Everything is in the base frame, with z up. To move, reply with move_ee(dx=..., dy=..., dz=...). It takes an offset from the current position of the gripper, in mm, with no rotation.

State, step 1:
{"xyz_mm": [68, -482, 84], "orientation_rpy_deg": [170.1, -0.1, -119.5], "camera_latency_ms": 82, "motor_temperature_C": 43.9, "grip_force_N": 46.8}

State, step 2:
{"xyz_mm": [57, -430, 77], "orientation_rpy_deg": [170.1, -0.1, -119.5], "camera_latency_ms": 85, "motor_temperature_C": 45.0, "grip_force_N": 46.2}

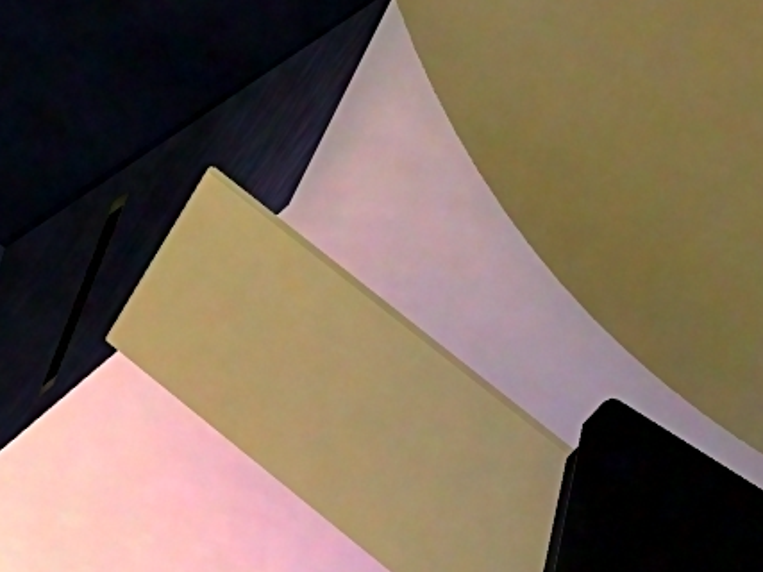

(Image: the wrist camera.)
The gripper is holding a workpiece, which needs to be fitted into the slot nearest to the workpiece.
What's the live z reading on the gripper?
77 mm
